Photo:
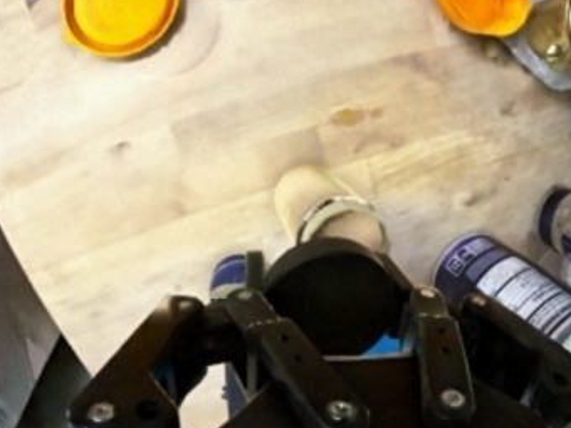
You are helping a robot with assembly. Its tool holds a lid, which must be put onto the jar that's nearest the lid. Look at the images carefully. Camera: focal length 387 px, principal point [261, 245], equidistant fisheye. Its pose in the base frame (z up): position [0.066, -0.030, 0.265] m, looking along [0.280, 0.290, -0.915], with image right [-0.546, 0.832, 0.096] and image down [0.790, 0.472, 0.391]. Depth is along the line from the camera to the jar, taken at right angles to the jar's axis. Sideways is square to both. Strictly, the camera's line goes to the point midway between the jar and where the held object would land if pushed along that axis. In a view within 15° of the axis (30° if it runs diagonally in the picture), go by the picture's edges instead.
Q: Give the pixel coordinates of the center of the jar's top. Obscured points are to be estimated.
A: [348, 250]
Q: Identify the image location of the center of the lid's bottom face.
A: [325, 296]
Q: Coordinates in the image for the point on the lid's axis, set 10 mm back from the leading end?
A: [329, 310]
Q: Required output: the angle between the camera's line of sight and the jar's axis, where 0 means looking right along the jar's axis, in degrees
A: 30
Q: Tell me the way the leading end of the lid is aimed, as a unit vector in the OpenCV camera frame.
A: [-0.02, -0.40, 0.92]
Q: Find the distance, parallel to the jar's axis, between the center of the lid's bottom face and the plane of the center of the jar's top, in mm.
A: 38.3 mm
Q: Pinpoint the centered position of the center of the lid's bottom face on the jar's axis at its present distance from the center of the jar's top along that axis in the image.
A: [376, 289]
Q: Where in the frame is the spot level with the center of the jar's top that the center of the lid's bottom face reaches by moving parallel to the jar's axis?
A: [305, 255]
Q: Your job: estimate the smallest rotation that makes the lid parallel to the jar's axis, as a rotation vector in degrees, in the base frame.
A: [-3, -3, 0]
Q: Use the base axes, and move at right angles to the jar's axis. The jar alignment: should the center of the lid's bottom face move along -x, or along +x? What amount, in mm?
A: 12.8 mm -x
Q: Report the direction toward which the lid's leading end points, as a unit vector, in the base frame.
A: [-0.05, 0.06, -1.00]
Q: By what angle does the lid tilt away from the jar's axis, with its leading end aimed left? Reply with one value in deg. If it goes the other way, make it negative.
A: -4
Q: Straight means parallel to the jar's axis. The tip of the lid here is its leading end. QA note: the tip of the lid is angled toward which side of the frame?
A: Right
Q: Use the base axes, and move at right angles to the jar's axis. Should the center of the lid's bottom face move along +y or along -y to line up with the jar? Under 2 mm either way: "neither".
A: +y
